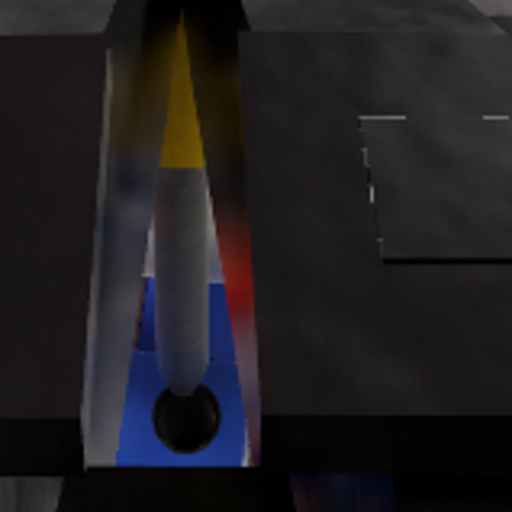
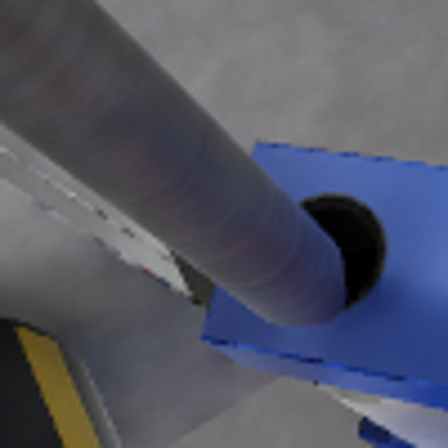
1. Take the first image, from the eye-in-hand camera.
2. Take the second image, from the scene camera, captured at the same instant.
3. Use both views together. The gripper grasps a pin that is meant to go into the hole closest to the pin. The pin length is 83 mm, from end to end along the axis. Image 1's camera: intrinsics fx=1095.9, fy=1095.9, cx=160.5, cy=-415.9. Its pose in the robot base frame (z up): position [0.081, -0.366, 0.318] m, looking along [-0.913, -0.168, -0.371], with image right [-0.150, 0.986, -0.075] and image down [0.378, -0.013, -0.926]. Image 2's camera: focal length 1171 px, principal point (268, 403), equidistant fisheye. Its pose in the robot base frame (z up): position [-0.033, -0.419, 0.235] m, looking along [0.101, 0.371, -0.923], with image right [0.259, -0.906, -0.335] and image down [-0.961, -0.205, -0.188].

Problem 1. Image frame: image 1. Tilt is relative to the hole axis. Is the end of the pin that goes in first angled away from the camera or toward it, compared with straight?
away
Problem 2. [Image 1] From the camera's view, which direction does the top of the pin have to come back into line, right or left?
Left
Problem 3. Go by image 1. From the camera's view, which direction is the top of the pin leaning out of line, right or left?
Right
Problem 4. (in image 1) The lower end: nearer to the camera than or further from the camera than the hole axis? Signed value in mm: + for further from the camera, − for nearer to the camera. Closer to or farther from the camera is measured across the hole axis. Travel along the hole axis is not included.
4
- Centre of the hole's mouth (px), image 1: (186, 416)
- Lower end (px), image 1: (182, 381)
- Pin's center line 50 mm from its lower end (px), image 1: (178, 123)
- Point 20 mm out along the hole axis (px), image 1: (176, 316)
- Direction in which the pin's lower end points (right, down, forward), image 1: [0.02, 0.91, 0.41]
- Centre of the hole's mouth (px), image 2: (325, 253)
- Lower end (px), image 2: (319, 298)
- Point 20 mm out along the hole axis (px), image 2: (222, 147)
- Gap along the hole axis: 1 mm
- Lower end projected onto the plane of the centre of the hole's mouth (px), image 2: (324, 303)
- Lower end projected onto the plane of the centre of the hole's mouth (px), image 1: (183, 387)
